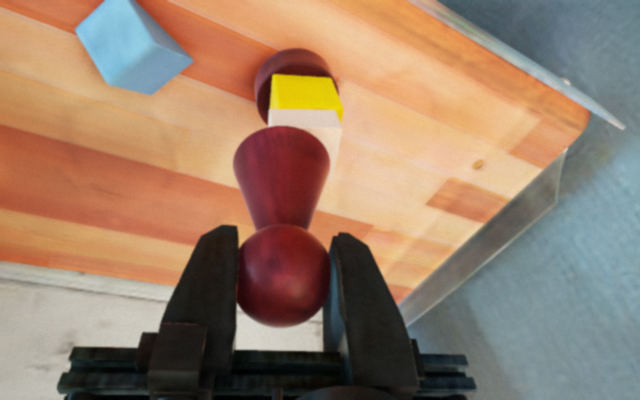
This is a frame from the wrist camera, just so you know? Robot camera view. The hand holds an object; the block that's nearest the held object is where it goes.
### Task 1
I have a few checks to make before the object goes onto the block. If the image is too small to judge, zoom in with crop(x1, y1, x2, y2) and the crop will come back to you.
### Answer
crop(110, 30, 400, 320)
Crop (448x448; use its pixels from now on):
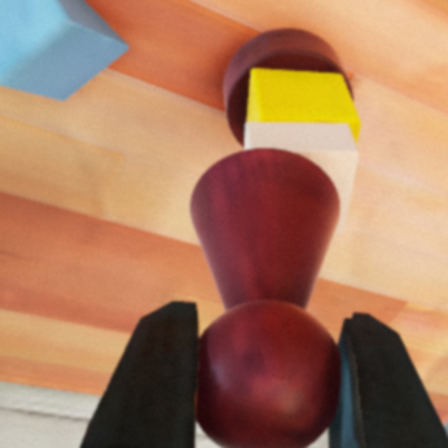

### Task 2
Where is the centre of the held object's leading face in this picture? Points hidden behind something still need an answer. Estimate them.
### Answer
(265, 208)

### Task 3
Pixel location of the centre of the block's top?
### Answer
(300, 196)

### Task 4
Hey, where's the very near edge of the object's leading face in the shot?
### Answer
(251, 146)

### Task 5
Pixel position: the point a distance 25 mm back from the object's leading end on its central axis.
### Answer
(266, 274)

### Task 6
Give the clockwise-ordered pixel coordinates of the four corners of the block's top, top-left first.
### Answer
(249, 150), (360, 151), (344, 235), (244, 237)

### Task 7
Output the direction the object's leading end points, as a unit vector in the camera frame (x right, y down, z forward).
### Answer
[-0.07, -0.69, 0.72]

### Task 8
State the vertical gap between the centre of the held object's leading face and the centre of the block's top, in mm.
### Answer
2.4

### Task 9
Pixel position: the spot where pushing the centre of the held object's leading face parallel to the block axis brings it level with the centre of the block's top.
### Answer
(264, 203)

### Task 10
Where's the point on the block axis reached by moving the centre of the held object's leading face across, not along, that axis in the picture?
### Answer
(302, 201)

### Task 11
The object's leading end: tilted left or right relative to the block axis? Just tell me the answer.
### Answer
right

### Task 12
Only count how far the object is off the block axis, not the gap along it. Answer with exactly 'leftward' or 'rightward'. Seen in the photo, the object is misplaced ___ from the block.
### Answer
leftward

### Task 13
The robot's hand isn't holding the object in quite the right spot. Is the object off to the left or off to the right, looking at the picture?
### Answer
It's off to the left.

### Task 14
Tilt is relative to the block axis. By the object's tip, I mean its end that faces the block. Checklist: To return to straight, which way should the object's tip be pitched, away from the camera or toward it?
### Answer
The tip should be pitched 2° toward the camera.

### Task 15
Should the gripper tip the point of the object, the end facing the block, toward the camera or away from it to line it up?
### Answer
Toward the camera
